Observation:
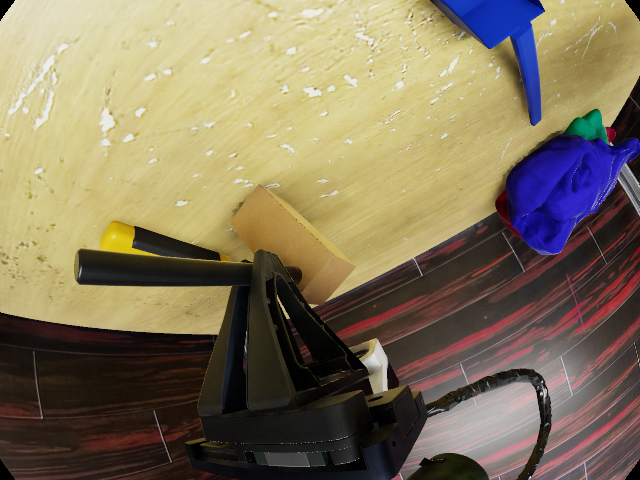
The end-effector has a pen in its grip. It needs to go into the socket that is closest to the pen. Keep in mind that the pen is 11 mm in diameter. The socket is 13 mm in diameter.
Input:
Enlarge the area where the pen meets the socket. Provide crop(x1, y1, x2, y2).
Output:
crop(220, 220, 320, 320)
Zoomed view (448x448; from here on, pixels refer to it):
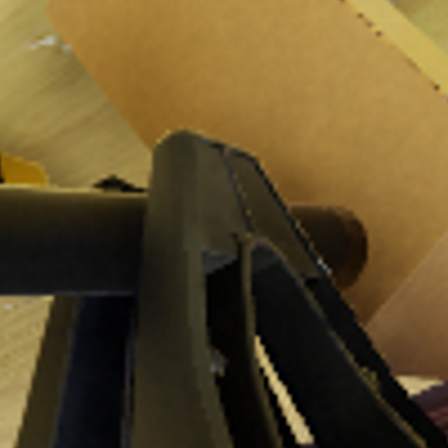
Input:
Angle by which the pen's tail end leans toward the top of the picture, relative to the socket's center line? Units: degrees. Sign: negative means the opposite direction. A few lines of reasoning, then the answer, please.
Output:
Leading end at [319, 245]
50 mm back along its center line: [50, 241]
If it were straight, that would be at [62, 173]
The difference has a component of 68.4 px toward the bottom of the picture
At about 9.86 px/mm, that's 68.4 / 9.86 = 6.9 mm
Its tail end leans asin(6.9 / 50) = 8° that way, so its leading end points toward the top of the picture
Final answer: -8
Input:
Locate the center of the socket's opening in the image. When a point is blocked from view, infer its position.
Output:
[327, 250]
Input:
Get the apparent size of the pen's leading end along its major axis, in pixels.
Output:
80 px
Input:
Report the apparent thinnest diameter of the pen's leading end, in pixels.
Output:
67 px
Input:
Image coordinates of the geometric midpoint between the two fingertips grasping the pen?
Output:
[165, 180]
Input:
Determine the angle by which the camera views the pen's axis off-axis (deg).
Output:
33°
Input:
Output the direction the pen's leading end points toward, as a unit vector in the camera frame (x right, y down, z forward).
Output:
[0.46, 0.11, 0.88]
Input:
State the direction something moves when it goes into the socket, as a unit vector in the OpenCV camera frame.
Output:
[0.43, 0.25, 0.87]
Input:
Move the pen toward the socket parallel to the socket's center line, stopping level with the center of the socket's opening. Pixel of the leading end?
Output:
[333, 248]
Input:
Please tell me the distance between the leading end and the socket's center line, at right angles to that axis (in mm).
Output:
0.9 mm
